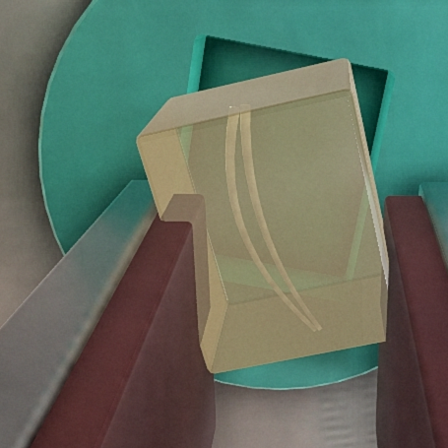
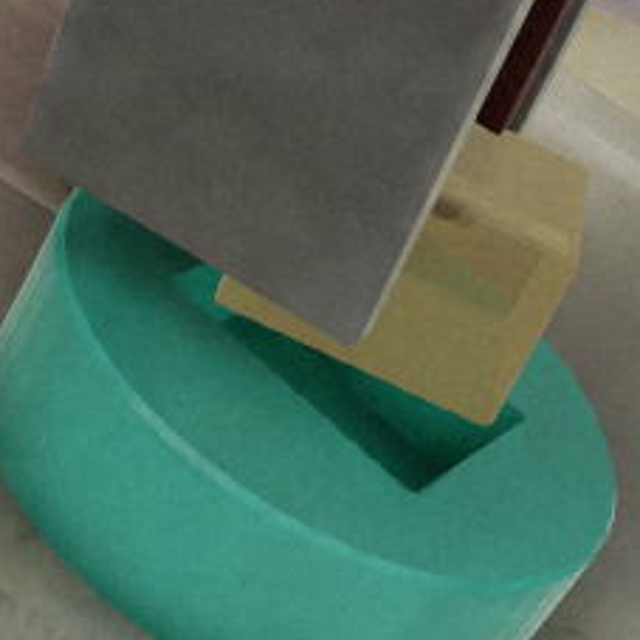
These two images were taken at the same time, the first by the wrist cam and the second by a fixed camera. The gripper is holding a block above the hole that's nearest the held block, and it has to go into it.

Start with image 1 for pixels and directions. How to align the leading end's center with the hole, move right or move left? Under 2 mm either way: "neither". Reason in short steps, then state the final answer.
Leading end at [284, 188], hole at [274, 174]
Gap along the axis ≈ 3.6 mm
Pushed straight in, it lands at [285, 180]
Its miss has a component of 10.8 px right
Scale that way ≈ 10.47 px/mm
Offset = 10.8 / 10.47 = 1.0 mm
So: neither
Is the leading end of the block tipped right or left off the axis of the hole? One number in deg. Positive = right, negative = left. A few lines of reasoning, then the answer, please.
Leading end at [284, 188]
10 mm back along its center line: [277, 225]
If it were straight, that would be at [279, 213]
The difference has a component of 1.5 px left
At about 12.39 px/mm, that's 1.5 / 12.39 = 0.1 mm
Its back end leans asin(0.1 / 10) = 1° that way, so its leading end points right
So: 1
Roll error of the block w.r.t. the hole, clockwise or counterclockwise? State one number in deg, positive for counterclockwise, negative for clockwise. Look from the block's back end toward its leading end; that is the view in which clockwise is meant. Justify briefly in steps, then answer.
Across its leading end, its midline runs from [198, 206] to [372, 169]
Matched to the hole, that would run from [195, 171] to [372, 204]
So it's rolled about 23° counterclockwise
So: 23
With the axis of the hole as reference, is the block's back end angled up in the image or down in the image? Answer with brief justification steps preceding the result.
Leading end at [284, 188]
10 mm back along its center line: [277, 225]
If it were straight, that would be at [279, 213]
The difference has a component of 12.0 px down in the image
At about 12.08 px/mm, that's 12.0 / 12.08 = 1.0 mm
Its back end leans asin(1.0 / 10) = 6° that way, so its leading end points up in the image
So: Down
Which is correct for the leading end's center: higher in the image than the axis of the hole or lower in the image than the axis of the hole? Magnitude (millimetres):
Lower, 0.6 mm
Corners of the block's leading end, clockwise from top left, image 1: [166, 97], [348, 55], [393, 271], [227, 304]
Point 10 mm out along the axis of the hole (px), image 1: [268, 197]
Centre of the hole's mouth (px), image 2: [355, 351]
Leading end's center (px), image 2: [368, 314]
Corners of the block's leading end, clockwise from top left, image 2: [255, 205], [507, 324], [489, 432], [211, 303]
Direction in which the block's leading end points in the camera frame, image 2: [-0.44, 0.73, 0.52]
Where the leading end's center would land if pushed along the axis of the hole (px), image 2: [344, 352]
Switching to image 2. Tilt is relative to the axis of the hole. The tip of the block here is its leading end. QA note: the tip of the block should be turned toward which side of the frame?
Left
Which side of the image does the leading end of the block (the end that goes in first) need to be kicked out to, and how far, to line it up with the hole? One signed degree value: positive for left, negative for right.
6°
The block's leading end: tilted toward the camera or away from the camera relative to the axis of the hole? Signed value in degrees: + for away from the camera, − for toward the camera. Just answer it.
-1
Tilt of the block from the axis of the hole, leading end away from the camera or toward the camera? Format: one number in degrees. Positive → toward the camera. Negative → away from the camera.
1
